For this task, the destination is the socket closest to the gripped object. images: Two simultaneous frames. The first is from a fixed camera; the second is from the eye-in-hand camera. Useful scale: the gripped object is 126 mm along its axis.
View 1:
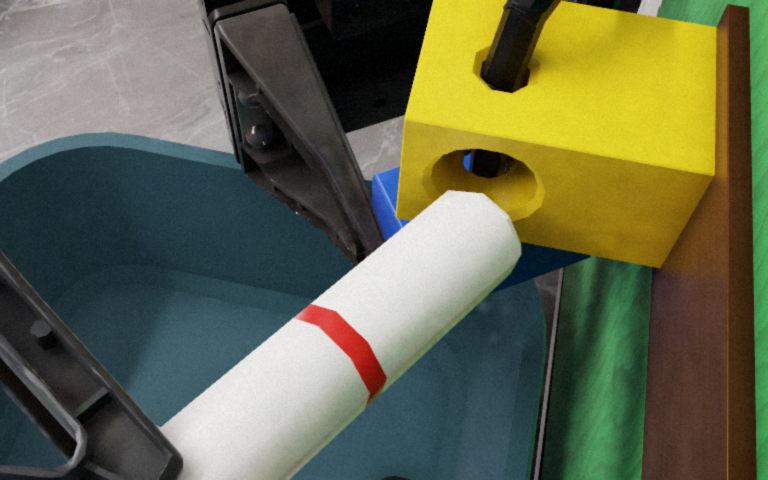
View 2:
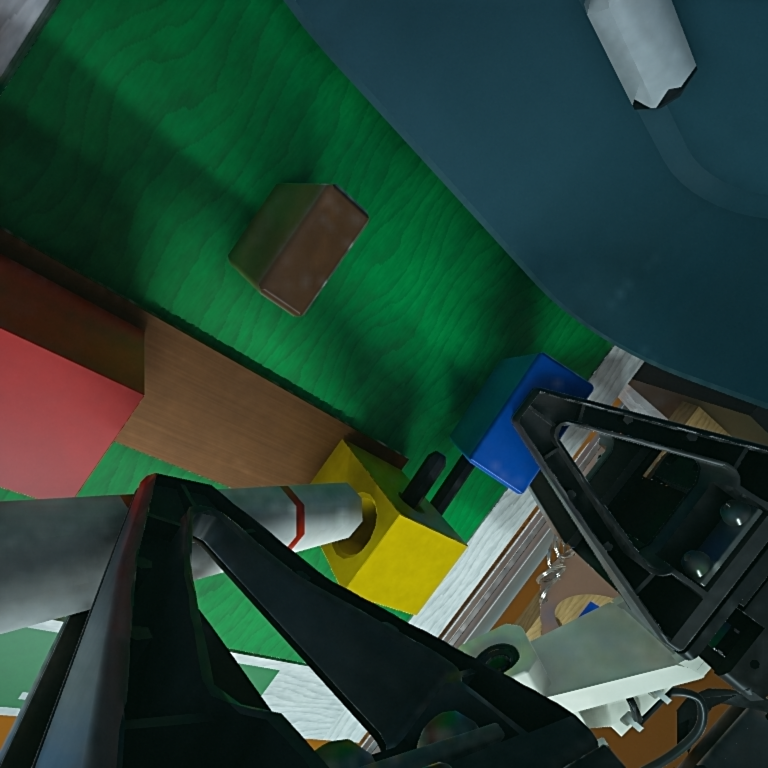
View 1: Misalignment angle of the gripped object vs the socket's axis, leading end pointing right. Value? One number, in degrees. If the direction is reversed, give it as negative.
32.1
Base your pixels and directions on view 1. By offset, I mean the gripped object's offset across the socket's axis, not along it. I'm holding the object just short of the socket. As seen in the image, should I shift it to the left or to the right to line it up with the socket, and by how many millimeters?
To the left, 2 mm
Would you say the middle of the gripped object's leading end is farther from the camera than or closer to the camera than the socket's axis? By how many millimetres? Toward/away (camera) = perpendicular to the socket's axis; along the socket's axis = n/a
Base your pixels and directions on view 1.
Farther, 2 mm
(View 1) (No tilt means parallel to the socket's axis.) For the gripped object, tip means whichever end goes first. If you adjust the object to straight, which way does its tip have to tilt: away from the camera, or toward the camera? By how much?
Toward the camera, 4.4 degrees
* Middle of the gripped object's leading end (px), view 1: (486, 226)
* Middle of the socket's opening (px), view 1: (482, 187)
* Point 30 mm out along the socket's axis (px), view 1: (457, 327)
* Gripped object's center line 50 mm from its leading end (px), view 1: (289, 399)
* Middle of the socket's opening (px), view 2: (353, 524)
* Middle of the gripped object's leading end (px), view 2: (341, 509)
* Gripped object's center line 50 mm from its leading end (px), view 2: (245, 524)
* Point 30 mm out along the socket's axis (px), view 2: (283, 495)
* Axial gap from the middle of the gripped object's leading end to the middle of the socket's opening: 7 mm
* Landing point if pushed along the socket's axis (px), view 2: (355, 515)
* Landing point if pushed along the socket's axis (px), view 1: (491, 197)
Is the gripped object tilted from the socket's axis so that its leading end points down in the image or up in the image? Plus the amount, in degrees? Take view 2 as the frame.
Up, 14.6 degrees
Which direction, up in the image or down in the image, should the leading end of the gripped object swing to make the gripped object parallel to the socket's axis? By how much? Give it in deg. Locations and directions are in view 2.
Down, 14.6 degrees
